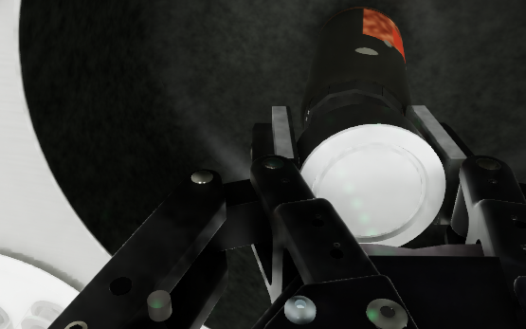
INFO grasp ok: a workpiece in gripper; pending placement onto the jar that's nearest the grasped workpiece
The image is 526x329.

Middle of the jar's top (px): (353, 133)
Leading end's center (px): (357, 165)
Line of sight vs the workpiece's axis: 31°
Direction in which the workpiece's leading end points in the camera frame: [0.03, -0.40, 0.92]
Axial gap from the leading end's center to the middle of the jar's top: 23.5 mm
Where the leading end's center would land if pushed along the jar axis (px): (358, 125)
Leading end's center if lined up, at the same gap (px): (351, 173)
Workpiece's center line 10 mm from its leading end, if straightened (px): (356, 185)
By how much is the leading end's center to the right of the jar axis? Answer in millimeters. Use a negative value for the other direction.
1.5
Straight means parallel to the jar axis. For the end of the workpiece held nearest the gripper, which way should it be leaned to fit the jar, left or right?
left
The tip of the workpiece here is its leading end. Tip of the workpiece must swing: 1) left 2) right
2
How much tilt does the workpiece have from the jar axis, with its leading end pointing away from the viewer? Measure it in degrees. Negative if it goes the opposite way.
8
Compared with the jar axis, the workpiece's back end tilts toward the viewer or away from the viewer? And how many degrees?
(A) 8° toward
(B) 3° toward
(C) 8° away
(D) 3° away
A
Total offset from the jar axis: 3.7 mm
